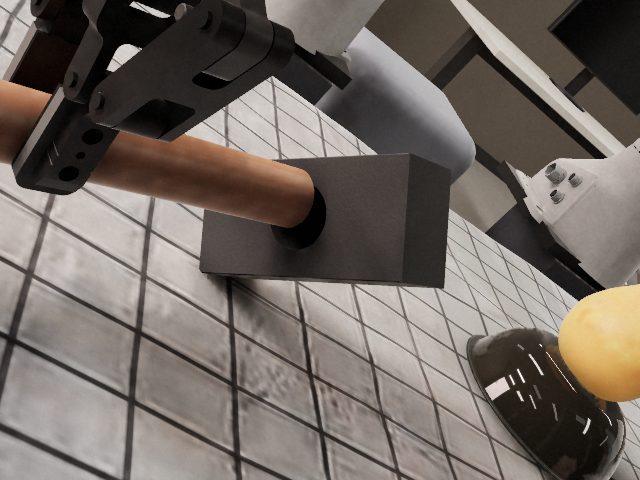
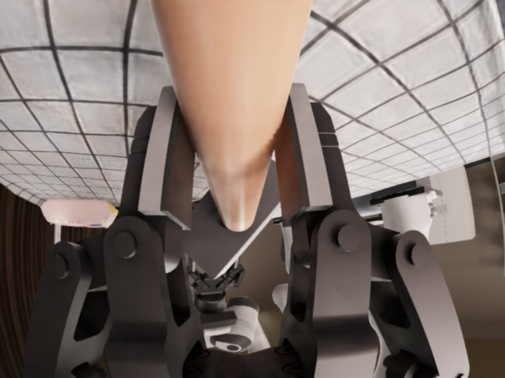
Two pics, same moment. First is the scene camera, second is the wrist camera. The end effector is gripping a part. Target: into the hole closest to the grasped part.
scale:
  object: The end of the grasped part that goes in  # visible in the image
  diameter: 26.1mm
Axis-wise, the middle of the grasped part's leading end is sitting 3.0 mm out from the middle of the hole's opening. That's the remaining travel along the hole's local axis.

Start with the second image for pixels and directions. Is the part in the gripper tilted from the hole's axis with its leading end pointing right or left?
Left

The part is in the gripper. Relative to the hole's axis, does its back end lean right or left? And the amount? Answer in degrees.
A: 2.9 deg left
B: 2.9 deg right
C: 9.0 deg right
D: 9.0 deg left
C

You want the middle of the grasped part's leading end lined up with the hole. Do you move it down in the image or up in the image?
Up

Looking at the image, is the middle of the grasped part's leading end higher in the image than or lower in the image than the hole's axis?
Lower

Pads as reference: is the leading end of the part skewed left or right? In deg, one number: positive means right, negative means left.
-0.3

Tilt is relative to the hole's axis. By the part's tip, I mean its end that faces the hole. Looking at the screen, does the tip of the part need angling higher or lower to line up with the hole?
Higher

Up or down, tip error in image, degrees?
Down 6.2°

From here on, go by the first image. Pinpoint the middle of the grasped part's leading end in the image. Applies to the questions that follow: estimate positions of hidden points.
(293, 198)

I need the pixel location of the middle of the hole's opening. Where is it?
(297, 215)

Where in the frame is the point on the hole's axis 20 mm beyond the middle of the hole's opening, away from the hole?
(270, 209)

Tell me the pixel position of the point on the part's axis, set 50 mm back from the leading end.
(202, 173)

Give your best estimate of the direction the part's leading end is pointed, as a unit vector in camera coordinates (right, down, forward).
[0.69, 0.16, 0.71]

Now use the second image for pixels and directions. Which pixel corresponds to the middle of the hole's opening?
(231, 210)

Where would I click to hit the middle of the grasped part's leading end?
(238, 215)

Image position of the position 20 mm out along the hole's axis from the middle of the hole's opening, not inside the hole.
(226, 207)

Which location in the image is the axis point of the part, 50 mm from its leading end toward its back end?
(237, 196)

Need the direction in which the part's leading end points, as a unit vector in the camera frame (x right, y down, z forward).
[-0.05, 0.33, 0.94]

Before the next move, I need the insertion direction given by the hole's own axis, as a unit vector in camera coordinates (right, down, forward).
[0.10, 0.23, 0.97]

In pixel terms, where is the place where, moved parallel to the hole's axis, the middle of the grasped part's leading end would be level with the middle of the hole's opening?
(238, 215)

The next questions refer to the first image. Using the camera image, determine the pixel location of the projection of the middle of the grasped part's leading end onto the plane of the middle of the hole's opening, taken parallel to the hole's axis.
(297, 199)

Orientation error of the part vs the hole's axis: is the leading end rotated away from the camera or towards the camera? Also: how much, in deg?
Towards, 10.9 deg

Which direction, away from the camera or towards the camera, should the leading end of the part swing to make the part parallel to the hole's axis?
Away
